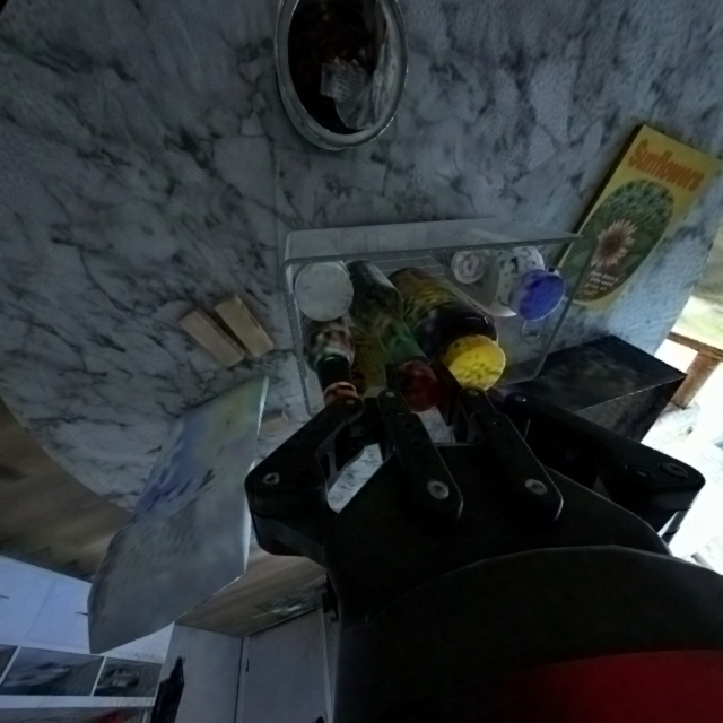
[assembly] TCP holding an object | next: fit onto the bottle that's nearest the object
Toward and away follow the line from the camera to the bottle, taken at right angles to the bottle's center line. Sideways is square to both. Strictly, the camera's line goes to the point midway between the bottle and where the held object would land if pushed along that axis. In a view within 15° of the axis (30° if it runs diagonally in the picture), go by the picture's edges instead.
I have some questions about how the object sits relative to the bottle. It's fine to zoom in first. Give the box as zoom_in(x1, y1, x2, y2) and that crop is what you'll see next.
zoom_in(340, 310, 460, 430)
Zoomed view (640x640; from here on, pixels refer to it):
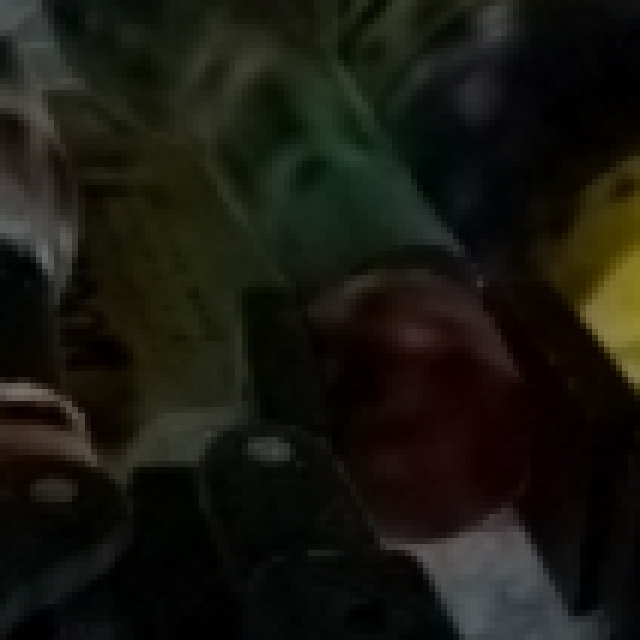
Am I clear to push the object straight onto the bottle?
Not yet. Tilt the object's tail end 6° to the right and 14° away from the viewer, pivoting on its leading end. Move the object 3.9 mm to the right and 3.1 mm away from the viewer. Then push it straight on.
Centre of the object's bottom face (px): (390, 364)
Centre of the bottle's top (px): (401, 317)
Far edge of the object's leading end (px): (436, 441)
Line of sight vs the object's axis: 32°
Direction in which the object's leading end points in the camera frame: [-0.01, -0.45, 0.89]
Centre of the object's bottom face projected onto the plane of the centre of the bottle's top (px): (362, 318)
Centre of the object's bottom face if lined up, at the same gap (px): (430, 362)
